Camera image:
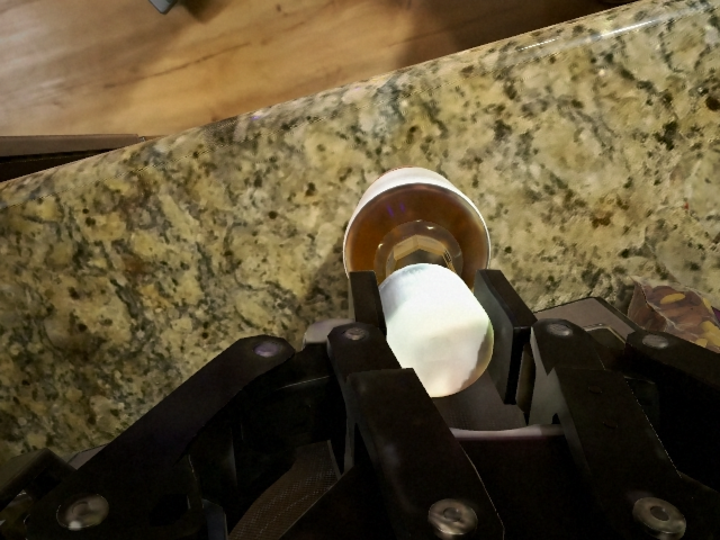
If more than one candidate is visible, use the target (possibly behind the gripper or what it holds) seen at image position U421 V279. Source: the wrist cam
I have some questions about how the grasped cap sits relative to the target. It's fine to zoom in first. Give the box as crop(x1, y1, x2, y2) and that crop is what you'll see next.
crop(300, 180, 520, 400)
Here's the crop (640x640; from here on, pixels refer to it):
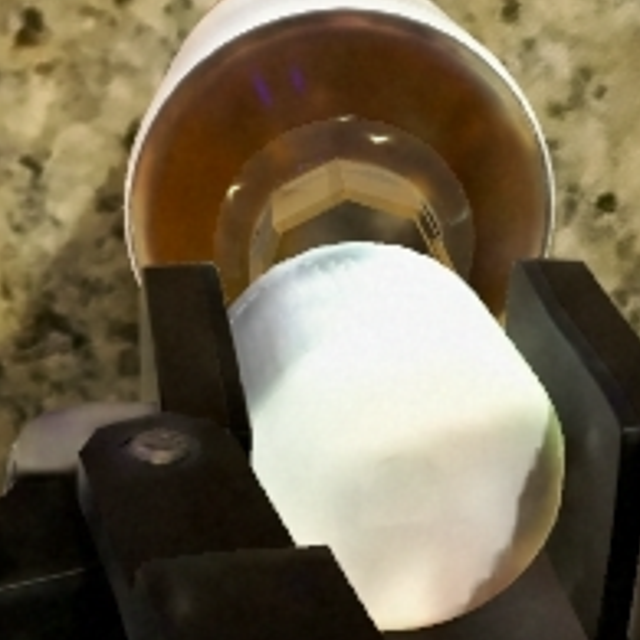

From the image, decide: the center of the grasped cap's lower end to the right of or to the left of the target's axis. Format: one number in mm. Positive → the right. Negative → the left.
-2.1

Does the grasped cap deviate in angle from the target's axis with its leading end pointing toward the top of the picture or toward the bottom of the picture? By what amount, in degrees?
up, 7 degrees

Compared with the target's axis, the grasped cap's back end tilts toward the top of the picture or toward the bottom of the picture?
down

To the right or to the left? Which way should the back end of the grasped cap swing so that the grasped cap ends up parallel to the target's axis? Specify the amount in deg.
left, 6 degrees

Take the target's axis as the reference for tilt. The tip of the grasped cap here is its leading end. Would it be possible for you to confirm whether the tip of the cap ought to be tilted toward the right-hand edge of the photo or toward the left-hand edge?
It ought to be tilted toward the right-hand edge.
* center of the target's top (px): (354,289)
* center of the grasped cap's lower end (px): (353,384)
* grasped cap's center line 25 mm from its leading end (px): (398,502)
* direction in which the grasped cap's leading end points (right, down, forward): [-0.06, -0.34, 0.94]
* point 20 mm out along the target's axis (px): (364,333)
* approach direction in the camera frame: [0.05, -0.23, 0.97]
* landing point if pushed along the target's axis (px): (336,292)
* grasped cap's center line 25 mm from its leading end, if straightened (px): (369,471)
